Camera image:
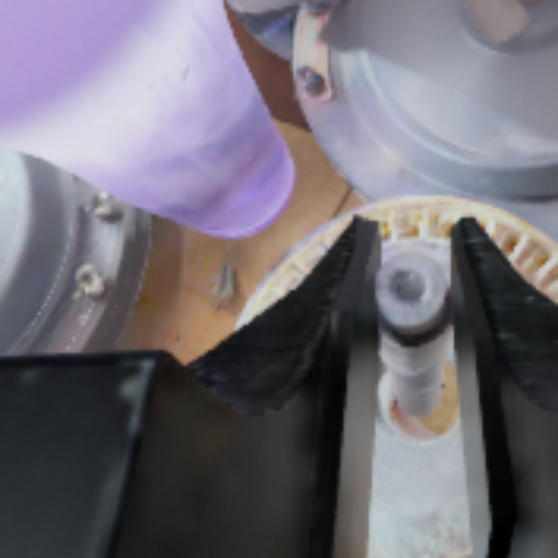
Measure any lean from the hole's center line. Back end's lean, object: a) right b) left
a
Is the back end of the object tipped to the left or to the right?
right
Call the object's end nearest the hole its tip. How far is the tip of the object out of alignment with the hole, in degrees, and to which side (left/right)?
6 degrees, left
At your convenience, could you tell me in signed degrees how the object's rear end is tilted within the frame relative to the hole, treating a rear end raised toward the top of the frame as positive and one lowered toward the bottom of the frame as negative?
+7°
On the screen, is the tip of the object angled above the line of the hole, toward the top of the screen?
No
